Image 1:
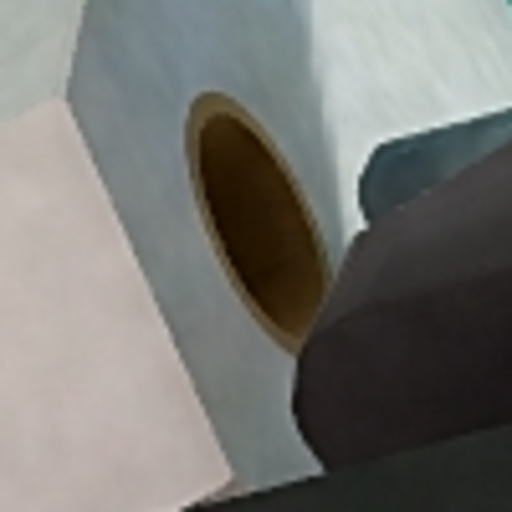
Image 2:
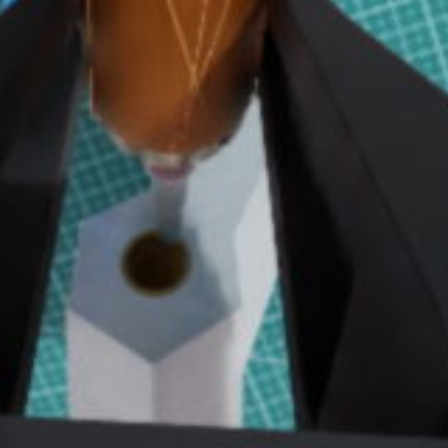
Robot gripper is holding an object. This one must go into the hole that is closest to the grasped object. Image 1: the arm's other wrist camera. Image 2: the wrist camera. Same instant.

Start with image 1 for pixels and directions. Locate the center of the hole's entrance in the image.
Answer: [262, 225]
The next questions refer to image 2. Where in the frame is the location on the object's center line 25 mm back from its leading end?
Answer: [170, 171]
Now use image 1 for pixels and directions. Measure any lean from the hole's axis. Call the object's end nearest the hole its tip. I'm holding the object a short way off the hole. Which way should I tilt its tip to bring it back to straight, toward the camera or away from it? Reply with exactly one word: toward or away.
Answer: toward
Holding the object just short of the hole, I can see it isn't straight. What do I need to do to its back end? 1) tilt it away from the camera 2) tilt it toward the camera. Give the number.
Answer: 1
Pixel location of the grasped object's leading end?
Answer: [382, 198]
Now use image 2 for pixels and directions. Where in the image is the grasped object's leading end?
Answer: [169, 230]
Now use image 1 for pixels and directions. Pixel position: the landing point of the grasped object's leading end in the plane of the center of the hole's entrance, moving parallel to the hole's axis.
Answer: [294, 243]
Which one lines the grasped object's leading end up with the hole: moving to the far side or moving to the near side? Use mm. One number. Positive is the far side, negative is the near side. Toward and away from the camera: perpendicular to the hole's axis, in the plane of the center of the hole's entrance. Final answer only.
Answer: -3.5
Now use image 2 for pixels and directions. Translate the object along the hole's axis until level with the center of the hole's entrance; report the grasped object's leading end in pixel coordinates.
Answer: [170, 252]
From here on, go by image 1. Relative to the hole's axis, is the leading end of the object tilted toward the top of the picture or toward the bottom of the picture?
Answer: Up
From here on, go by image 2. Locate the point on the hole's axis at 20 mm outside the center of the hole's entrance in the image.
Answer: [155, 185]
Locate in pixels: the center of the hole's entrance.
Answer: [156, 260]
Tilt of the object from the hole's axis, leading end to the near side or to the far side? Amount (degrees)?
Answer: 21 degrees to the far side
